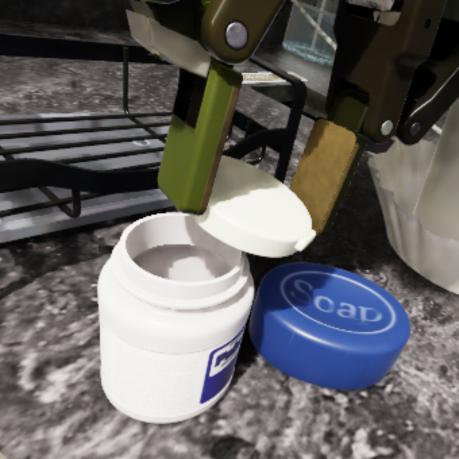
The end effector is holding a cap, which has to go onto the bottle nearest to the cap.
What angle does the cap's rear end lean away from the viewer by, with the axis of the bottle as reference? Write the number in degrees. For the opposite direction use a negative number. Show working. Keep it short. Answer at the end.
Bottom at [243, 212]
10 mm back along its center line: [257, 187]
If it were straight, that would be at [249, 185]
The difference has a component of 0.3 px away from the viewer
At about 1.51 px/mm, that's 0.3 / 1.51 = 0.2 mm
Its rear end leans asin(0.2 / 10) = 1° that way, so its bottom points toward the viewer
Final answer: 1
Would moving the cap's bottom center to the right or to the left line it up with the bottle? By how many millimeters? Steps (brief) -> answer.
Bottom at [243, 212], bottle at [186, 245]
Gap along the axis ≈ 11.3 mm
Pushed straight on, it lands at [237, 239]
Its miss has a component of 49.3 px to the right
Scale that way ≈ 3.2 px/mm
Offset = 49.3 / 3.2 = 15.4 mm
Final answer: 15.4 mm left
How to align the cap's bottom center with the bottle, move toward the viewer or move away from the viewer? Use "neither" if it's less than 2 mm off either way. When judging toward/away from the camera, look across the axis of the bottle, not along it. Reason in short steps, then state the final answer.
Bottom at [243, 212], bottle at [186, 245]
Gap along the axis ≈ 11.3 mm
Pushed straight on, it lands at [237, 239]
Its miss has a component of 13.5 px away from the viewer
Scale that way ≈ 1.81 px/mm
Offset = 13.5 / 1.81 = 7.5 mm
Final answer: Toward
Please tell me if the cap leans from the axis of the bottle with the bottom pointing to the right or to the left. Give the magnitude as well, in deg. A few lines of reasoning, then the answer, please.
Bottom at [243, 212]
10 mm back along its center line: [257, 187]
If it were straight, that would be at [249, 185]
The difference has a component of 8.2 px to the right
At about 3.28 px/mm, that's 8.2 / 3.28 = 2.5 mm
Its rear end leans asin(2.5 / 10) = 14° that way, so its bottom points to the left
Final answer: 14° left
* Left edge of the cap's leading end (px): [176, 183]
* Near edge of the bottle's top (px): [176, 285]
